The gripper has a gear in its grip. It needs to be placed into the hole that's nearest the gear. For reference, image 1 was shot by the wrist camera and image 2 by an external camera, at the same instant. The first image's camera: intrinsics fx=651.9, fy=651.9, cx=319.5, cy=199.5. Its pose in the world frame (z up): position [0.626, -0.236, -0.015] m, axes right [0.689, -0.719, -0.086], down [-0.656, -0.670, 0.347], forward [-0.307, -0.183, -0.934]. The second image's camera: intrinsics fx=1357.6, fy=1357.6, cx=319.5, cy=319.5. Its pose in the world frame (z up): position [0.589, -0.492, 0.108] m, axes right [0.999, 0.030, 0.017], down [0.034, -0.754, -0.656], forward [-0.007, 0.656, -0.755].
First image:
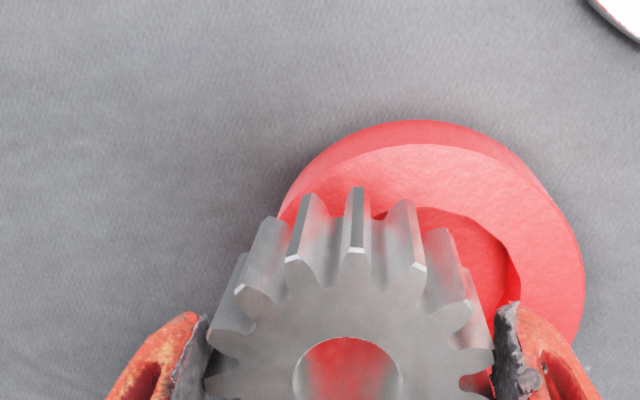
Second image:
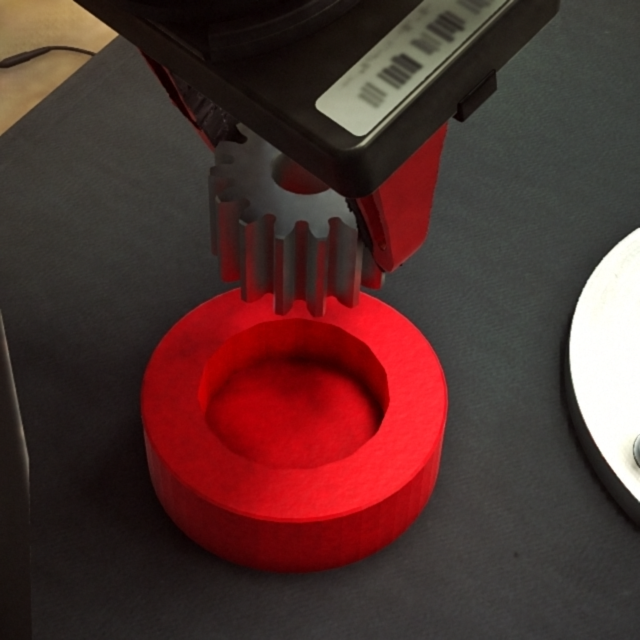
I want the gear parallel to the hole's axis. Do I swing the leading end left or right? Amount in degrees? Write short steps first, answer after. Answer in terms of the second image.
Leading end at x=303, y=249
20 mm back along its center line: x=305, y=187
If it were straight, that would be at x=304, y=186
The difference has a component of 1.0 px right
At about 4.53 px/mm, that's 1.0 / 4.53 = 0.2 mm
Its back end leans asin(0.2 / 20) = 1° that way, so its leading end points left
=> right, 1 degree

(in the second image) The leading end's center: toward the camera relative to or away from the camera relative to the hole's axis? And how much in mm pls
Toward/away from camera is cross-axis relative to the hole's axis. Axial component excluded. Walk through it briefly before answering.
The second image: leading end at x=303, y=249, hole at x=294, y=390
The first image: leading end at x=351, y=297, hole at x=417, y=301
Let g be the gap along the axis, d the offset away from the second image's camera, and s the offset to the right in the second image
s ≈ 1.9 mm
In the second image it looks 32.7 mm out along the axis: 0.62 g + 0.79 d = 32.7
In the first image it looks -1.6 mm out along the axis: 0.49 g - 0.67 d - 0.56 s = -1.6
Solving: g = 26.8 mm, d = 20.4 mm
=> away, 20.4 mm

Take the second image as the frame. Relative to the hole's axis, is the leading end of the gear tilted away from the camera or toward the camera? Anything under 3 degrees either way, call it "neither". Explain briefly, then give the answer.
If it were straight, the gear would be seen about 44° from end-on
It's seen about 43° from end-on
Its back end leans 44 - 43 = 1° toward the camera, so its leading end points away from the camera
=> neither
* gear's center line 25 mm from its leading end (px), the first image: x=347, y=382
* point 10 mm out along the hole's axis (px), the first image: x=420, y=324
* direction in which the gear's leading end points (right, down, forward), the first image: [0.07, -0.35, 0.94]
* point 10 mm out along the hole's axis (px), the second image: x=294, y=363
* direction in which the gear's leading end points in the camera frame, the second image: [-0.03, 0.65, 0.76]
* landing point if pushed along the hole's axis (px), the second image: x=302, y=325
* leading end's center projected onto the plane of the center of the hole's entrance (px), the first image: x=356, y=237
